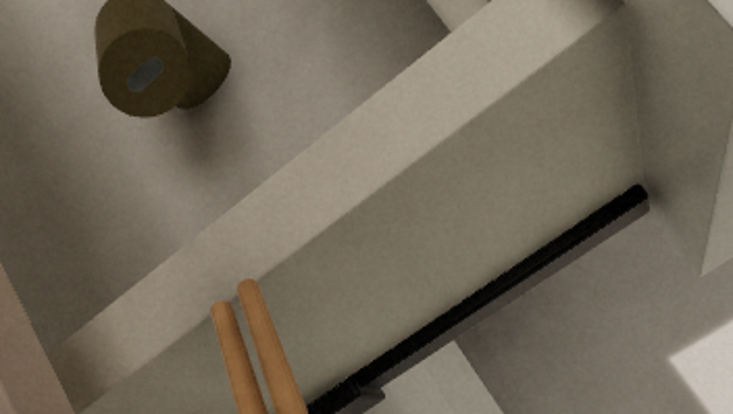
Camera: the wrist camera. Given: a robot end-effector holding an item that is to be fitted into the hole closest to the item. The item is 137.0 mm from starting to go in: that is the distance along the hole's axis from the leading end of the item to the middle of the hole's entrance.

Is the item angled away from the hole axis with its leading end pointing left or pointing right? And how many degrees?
Left, 1.7°
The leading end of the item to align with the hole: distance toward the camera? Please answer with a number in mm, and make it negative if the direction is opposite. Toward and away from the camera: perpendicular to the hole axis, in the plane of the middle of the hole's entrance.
-2.1
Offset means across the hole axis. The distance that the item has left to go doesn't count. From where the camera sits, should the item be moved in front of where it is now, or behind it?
behind
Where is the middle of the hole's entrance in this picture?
[145, 74]
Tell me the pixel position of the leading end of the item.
[233, 296]
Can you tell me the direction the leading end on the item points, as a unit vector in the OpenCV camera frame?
[-0.15, -0.61, 0.78]
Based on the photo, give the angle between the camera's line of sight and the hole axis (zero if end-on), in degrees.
21.2°
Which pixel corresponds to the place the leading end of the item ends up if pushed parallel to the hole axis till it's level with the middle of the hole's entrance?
[170, 62]
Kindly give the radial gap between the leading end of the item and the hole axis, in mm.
9.3 mm
